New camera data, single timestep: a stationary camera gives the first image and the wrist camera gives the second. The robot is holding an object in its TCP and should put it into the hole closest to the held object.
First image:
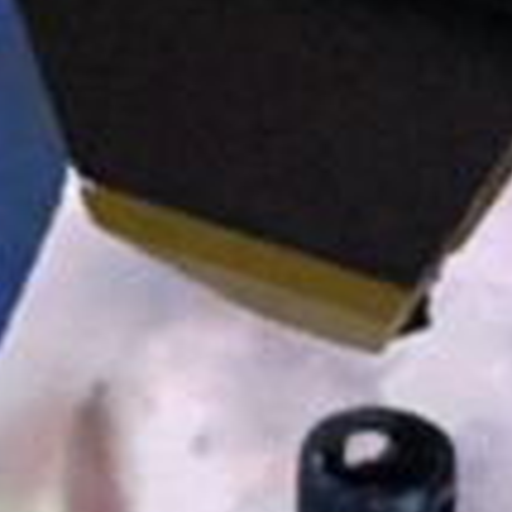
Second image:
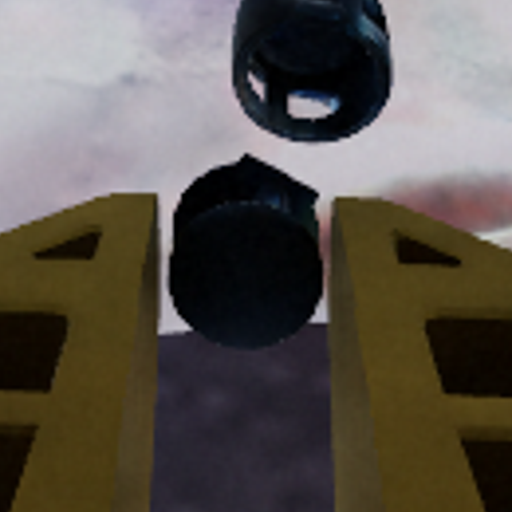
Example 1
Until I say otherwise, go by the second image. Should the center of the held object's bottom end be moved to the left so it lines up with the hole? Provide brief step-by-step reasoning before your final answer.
Leading end at (245, 227), hole at (312, 83)
Gap along the axis ≈ 14.0 mm
Pushed straight in, it lands at (250, 120)
Its miss has a component of 61.6 px to the left
Scale that way ≈ 9.91 px/mm
Offset = 61.6 / 9.91 = 6.2 mm
Answer: No

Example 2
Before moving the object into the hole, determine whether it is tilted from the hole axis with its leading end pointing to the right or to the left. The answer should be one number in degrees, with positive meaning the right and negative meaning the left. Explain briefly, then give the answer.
Leading end at (245, 227)
10 mm back along its center line: (245, 302)
If it were straight, that would be at (240, 324)
The difference has a component of 4.8 px to the right
At about 12.44 px/mm, that's 4.8 / 12.44 = 0.4 mm
Its back end leans asin(0.4 / 10) = 2° that way, so its leading end points to the left
Answer: -2

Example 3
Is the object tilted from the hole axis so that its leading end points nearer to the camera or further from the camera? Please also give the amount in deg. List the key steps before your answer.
If it were straight, the object would be seen about 46° from end-on
It's seen about 33° from end-on
Its back end leans 46 - 33 = 13° nearer to the camera, so its leading end points further from the camera
Answer: 13° further

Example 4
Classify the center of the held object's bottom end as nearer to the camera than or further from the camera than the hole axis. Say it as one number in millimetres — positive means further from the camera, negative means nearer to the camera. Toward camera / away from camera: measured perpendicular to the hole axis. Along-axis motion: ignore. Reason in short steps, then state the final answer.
The second image: leading end at (245, 227), hole at (312, 83)
The first image: leading end at (365, 296), hole at (378, 451)
Let g be the gap along the axis, d the offset away from the second image's camera, and s the offset to the right in the second image
s ≈ -6.2 mm
In the second image it looks 12.4 mm out along the axis: 0.63 g + 0.78 d + 0.04 s = 12.4
In the first image it looks -2.4 mm across the axis (right is positive): -0.94 d - 0.35 s = -2.4
Solving: g = 14.1 mm, d = 4.9 mm
Answer: 4.9
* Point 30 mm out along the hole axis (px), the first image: (394, 213)
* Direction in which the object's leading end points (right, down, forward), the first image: [-0.19, 0.67, 0.71]
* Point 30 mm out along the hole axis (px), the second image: (321, 352)
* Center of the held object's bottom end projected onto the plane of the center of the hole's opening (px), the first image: (358, 405)

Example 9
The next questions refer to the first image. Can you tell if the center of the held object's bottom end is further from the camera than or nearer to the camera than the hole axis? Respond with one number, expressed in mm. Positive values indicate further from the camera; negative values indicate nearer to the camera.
7.5

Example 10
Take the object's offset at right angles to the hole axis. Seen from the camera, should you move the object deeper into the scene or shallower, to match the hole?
Shallower
